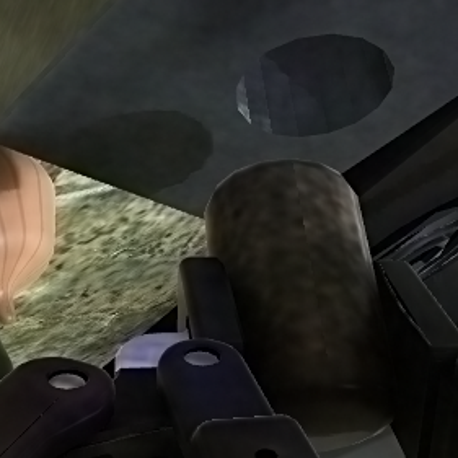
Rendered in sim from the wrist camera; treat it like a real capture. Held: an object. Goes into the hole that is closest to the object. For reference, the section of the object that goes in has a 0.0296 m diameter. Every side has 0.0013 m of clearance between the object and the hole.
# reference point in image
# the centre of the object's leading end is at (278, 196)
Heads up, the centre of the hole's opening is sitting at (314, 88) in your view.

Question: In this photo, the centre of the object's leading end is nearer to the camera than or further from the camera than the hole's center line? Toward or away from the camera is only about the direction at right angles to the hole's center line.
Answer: Further
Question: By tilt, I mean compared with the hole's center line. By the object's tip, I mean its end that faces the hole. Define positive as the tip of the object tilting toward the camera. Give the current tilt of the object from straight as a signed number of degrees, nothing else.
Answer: -3
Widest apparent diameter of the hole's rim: 159 px
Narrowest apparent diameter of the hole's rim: 97 px
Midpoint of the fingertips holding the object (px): (289, 307)
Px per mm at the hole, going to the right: 4.9
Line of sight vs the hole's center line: 51 degrees
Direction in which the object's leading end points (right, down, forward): [-0.04, -0.82, 0.57]
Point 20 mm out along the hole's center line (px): (330, 167)
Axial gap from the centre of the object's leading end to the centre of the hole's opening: 23.5 mm
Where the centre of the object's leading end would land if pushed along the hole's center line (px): (262, 102)
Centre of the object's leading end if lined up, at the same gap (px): (333, 182)
